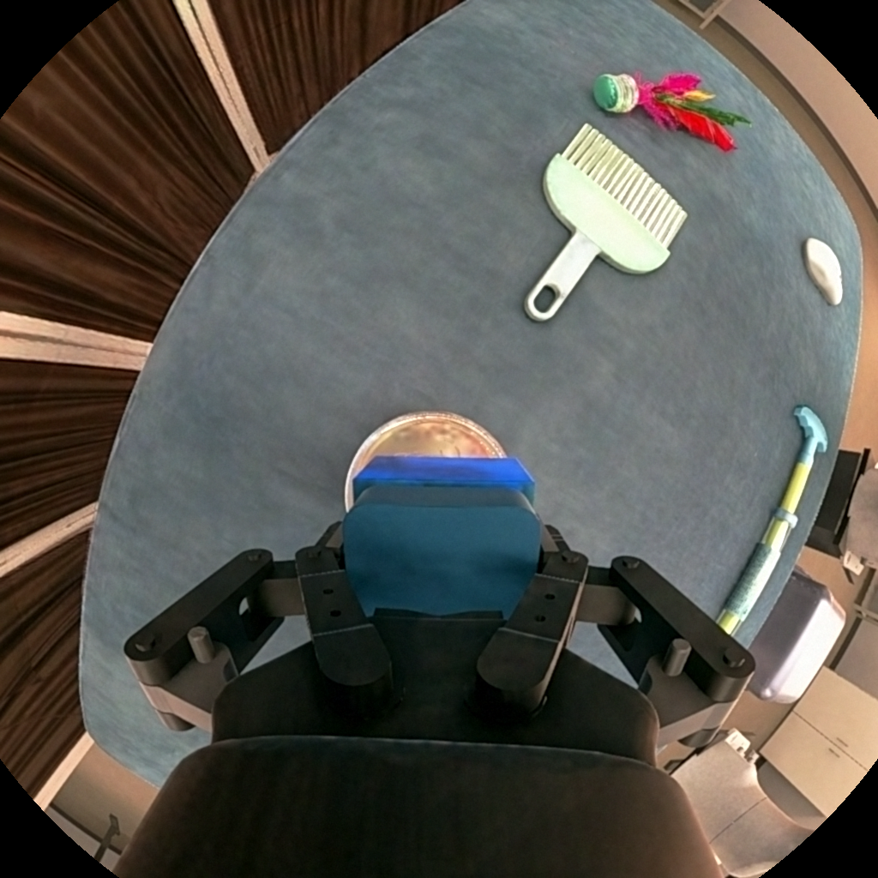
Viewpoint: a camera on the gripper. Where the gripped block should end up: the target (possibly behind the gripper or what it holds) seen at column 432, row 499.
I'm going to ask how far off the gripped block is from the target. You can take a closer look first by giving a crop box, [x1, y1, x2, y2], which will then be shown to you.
[300, 320, 620, 640]
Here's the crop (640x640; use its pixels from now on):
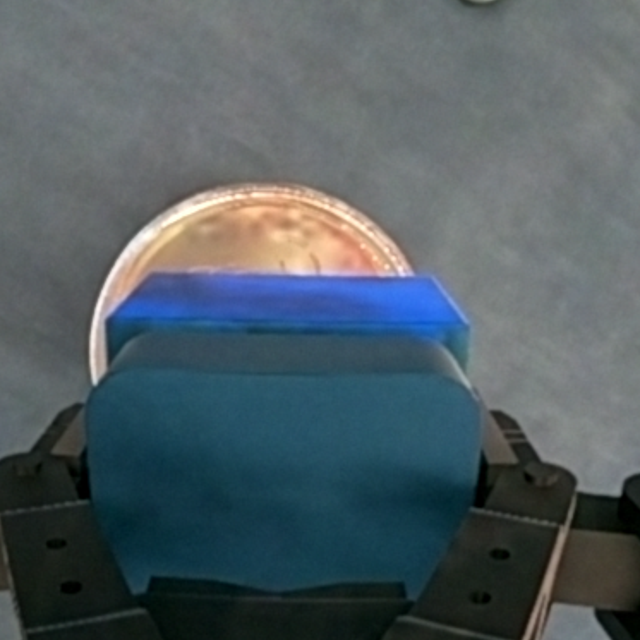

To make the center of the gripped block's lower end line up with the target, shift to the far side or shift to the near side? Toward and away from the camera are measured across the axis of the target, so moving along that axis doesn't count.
Near side

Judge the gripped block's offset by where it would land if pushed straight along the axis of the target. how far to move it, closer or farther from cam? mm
closer, 10 mm

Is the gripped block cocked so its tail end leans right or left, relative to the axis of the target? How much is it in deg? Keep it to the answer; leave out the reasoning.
Left, 9°

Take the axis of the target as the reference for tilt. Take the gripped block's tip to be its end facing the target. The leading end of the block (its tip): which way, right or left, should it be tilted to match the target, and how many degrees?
Left, 9°

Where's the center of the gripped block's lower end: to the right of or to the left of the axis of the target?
Right

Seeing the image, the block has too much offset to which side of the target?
The right
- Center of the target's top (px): [264, 359]
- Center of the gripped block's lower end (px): [288, 409]
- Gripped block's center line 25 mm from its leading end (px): [286, 458]
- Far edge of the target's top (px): [318, 505]
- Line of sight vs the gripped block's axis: 23°
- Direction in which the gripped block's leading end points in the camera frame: [0.04, -0.16, 0.99]
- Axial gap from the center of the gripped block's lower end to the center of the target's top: 12 mm
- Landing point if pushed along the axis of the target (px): [282, 393]
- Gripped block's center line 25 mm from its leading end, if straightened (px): [304, 450]
